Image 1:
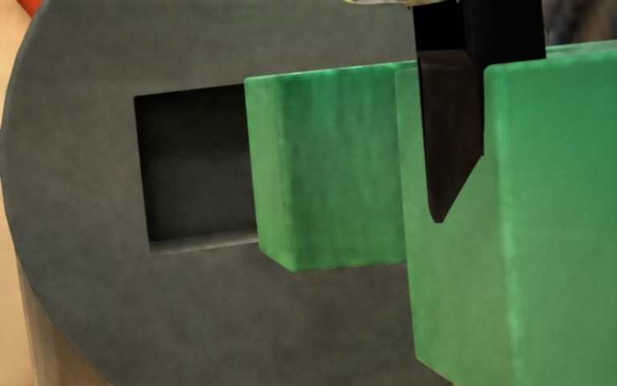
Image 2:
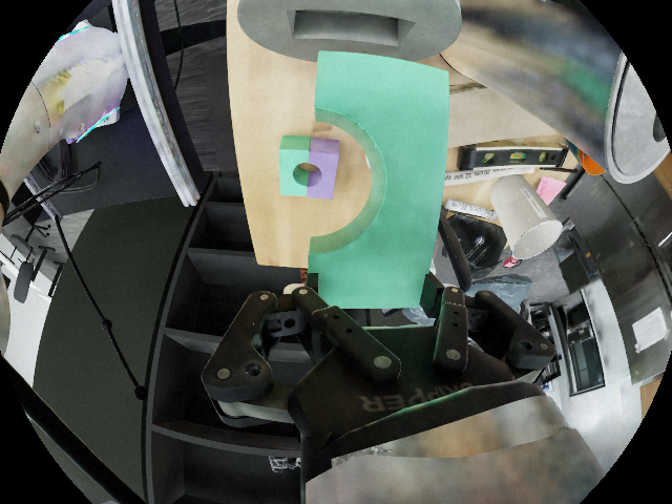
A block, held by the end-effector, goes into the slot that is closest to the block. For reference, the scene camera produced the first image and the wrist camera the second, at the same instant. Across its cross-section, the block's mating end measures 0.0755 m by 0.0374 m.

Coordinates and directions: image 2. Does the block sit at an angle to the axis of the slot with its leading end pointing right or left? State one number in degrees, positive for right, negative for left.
0.1
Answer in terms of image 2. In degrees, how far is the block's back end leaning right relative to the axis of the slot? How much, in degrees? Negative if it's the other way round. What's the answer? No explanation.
-0.1
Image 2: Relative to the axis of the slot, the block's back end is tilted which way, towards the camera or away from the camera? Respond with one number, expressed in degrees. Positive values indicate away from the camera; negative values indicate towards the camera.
-0.6
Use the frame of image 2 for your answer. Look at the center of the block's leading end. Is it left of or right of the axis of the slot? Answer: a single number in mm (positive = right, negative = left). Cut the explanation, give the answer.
20.2
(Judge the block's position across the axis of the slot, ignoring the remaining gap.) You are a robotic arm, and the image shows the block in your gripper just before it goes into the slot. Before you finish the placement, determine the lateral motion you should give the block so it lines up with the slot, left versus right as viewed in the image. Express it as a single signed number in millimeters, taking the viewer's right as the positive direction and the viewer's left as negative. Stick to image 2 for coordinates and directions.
-20.2 mm
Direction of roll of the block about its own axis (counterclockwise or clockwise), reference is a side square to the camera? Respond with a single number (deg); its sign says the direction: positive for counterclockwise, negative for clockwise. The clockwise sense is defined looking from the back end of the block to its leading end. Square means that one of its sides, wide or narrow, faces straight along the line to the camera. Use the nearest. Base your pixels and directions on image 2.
-12.1
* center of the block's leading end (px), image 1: [418, 145]
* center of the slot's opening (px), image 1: [299, 156]
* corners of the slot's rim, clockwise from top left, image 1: [131, 94], [443, 60], [457, 214], [150, 256]
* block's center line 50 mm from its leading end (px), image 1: [499, 156]
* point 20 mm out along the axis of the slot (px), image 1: [318, 161]
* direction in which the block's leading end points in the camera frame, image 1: [-0.21, -0.08, 0.97]
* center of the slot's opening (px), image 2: [349, 27]
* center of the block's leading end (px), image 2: [380, 68]
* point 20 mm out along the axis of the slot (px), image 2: [347, 51]
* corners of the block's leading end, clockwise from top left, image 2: [317, 49], [449, 70], [425, 87], [318, 73]
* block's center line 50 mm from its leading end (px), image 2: [376, 143]
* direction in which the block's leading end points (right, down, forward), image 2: [0.05, -0.94, -0.33]
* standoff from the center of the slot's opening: 31.2 mm
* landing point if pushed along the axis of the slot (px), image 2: [380, 29]
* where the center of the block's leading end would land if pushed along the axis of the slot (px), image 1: [379, 139]
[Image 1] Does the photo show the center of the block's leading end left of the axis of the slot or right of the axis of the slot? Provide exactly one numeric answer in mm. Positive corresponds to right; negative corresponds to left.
19.8
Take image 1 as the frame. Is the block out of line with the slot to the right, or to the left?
right
